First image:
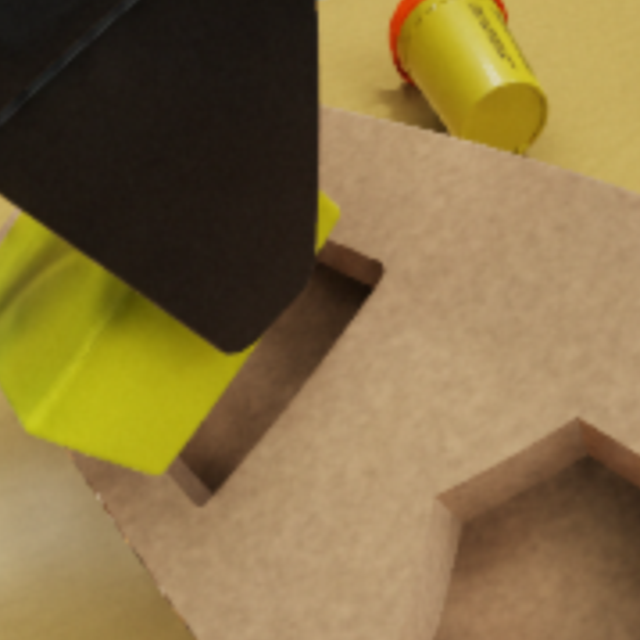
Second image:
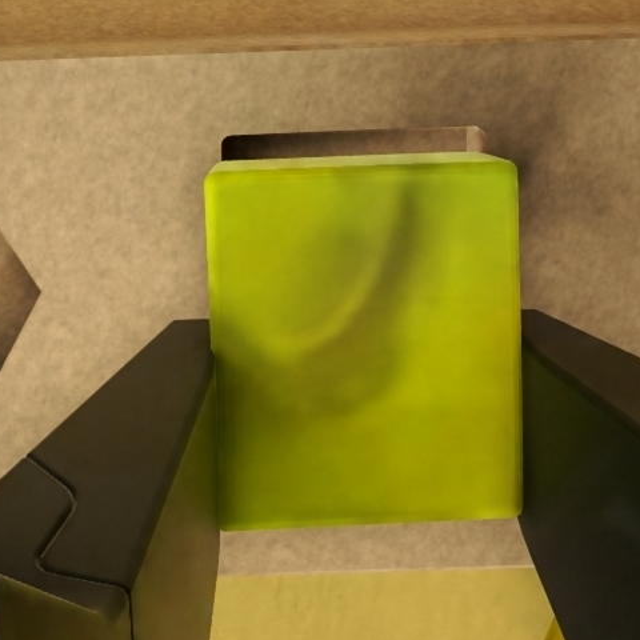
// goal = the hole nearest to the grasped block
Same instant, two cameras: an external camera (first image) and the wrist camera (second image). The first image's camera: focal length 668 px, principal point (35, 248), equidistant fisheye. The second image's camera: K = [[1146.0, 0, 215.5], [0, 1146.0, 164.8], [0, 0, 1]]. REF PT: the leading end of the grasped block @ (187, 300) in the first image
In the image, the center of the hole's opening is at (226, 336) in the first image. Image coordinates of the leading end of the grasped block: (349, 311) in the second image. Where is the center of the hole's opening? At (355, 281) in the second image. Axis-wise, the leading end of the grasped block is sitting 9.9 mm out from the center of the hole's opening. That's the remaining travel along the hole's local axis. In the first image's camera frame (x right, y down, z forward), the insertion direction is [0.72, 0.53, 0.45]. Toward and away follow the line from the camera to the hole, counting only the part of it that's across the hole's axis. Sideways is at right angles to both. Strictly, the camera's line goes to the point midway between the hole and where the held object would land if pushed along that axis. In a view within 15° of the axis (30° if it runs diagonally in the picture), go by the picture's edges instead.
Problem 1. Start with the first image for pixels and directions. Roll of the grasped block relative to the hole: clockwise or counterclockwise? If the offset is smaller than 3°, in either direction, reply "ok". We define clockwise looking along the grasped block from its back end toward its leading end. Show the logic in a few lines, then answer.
Across its leading end, its midline runs from (107, 415) to (265, 181)
Matched to the hole, that would run from (107, 415) to (265, 181)
So it's rolled about 0°
=> ok
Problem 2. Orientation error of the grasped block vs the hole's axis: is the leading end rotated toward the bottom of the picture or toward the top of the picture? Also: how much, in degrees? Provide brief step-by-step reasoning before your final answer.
Leading end at (187, 300)
10 mm back along its center line: (125, 259)
If it were straight, that would be at (130, 253)
The difference has a component of 7.3 px toward the bottom of the picture
At about 9.66 px/mm, that's 7.3 / 9.66 = 0.8 mm
Its back end leans asin(0.8 / 10) = 5° that way, so its leading end points toward the top of the picture
=> Up, 5°
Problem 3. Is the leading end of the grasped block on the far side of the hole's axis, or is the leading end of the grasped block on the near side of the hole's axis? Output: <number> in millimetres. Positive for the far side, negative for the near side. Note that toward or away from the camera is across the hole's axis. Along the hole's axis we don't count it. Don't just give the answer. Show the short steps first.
The first image: leading end at (187, 300), hole at (226, 336)
The second image: leading end at (349, 311), hole at (355, 281)
Let g be the gap along the axis, d the offset away from the first image's camera, and s the offset downward in the first image
s ≈ -0.4 mm
In the first image it looks 5.9 mm out along the axis: 0.72 g + 0.7 d = 5.9
In the second image it looks -1.7 mm across the axis (right is positive): 0.92 d + 0.38 s = -1.7
Solving: g = 9.8 mm, d = -1.7 mm
=> -1.7
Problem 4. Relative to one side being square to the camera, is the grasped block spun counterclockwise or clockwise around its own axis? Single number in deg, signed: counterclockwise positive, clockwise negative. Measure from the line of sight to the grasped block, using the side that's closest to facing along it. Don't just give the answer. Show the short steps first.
Across its leading end, its midline runs from (107, 415) to (265, 181)
Square to the camera, that would run from (108, 417) to (263, 180)
So it's rolled about 2° clockwise
=> -2
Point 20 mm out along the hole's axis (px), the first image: (120, 250)
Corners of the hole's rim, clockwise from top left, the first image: (239, 198), (389, 266), (200, 512), (94, 387)
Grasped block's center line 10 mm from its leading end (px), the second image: (362, 335)
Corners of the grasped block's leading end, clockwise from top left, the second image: (209, 159), (481, 149), (485, 459), (220, 468)
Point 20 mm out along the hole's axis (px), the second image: (379, 339)
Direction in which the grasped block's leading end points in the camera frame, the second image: [0.00, -0.10, 1.00]
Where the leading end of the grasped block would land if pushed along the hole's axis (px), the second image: (339, 284)
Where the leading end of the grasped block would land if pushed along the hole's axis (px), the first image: (235, 340)
